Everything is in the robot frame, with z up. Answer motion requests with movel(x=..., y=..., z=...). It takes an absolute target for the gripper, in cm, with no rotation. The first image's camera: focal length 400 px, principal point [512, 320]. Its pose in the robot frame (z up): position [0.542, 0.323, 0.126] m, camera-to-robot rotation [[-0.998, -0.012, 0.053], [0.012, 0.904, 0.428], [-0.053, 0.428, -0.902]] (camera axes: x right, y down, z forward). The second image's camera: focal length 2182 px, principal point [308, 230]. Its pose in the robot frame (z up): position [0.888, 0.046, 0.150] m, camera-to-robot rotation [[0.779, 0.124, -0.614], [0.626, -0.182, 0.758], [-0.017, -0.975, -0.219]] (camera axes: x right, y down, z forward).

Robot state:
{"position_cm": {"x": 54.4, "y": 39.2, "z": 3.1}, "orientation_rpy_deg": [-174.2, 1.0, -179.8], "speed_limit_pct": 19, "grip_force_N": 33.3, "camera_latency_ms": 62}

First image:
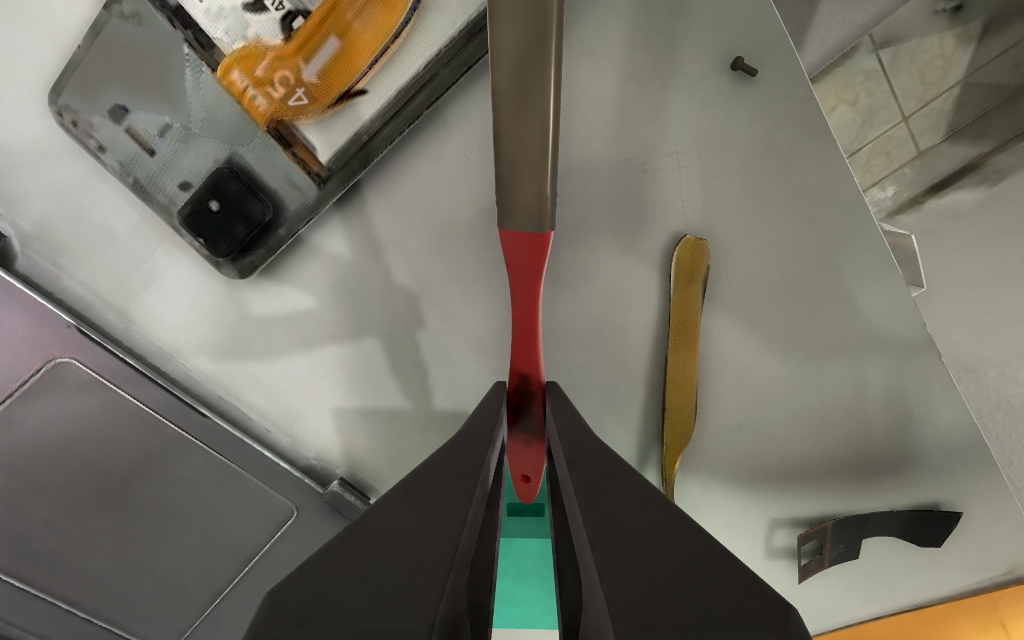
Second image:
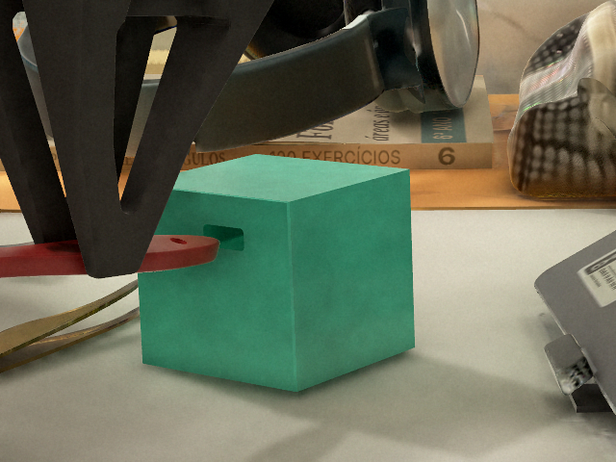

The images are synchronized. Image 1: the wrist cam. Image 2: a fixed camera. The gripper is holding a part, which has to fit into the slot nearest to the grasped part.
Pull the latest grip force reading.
33.3 N

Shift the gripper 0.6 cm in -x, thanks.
movel(x=53.8, y=39.2, z=3.1)

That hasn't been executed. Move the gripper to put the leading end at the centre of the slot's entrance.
movel(x=54.4, y=39.5, z=3.3)
